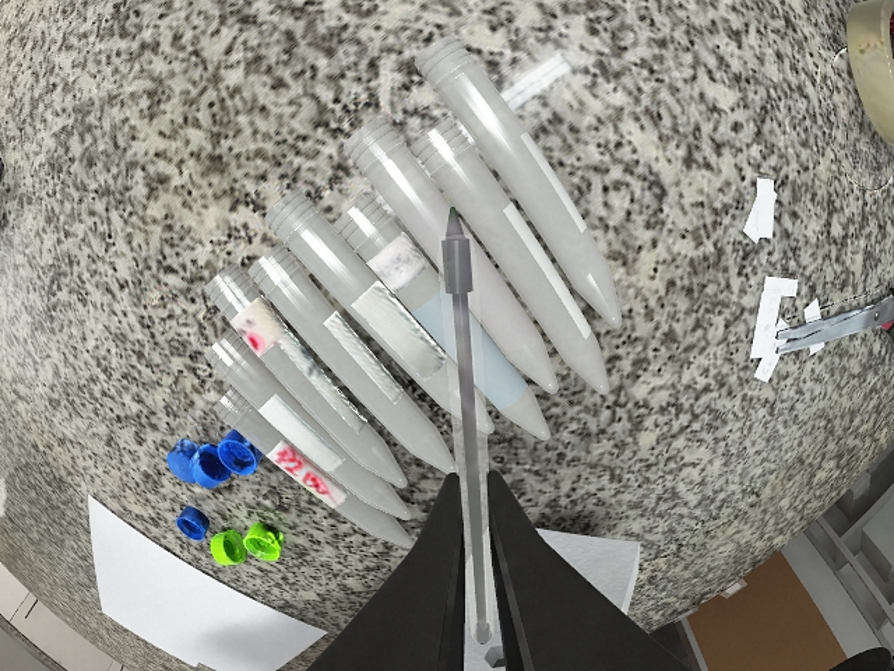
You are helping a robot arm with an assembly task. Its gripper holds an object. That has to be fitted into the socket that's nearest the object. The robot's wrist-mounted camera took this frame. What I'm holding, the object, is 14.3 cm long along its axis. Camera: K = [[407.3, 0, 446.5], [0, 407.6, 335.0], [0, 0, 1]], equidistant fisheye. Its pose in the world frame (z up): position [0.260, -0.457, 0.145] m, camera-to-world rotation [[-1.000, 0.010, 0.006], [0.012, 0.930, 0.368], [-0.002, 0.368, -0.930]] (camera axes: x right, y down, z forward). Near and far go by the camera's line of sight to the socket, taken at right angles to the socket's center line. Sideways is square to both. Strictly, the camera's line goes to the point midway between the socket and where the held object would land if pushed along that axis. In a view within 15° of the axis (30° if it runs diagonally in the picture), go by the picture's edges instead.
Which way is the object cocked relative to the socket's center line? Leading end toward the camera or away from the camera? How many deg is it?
2° toward
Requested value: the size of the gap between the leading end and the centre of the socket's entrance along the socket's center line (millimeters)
13.9
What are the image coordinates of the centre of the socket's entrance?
(498, 656)
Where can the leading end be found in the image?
(482, 637)
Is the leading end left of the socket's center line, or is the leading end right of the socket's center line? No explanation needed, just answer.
Left
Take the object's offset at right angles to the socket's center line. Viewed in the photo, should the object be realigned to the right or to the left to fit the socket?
Right
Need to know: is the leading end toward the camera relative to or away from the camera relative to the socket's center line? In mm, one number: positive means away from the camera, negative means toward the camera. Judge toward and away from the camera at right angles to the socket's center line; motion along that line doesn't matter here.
4.0
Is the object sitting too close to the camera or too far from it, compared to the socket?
Too far
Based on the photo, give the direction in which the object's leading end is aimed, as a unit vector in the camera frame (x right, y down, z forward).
[0.08, 0.96, 0.27]
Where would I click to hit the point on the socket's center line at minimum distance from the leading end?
(491, 643)
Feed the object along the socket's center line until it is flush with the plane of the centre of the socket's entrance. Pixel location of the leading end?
(490, 651)
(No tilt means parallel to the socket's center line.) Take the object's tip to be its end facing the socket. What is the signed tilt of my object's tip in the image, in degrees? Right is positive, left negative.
-12°
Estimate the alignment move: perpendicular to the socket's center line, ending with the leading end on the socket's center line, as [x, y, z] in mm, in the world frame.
[-2.9, -0.8, 3.1]
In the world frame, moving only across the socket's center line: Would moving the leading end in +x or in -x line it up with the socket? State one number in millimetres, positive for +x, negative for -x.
-2.9
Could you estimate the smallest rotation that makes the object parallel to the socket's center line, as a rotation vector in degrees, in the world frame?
[-6, -2, 11]
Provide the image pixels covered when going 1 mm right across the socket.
2.6
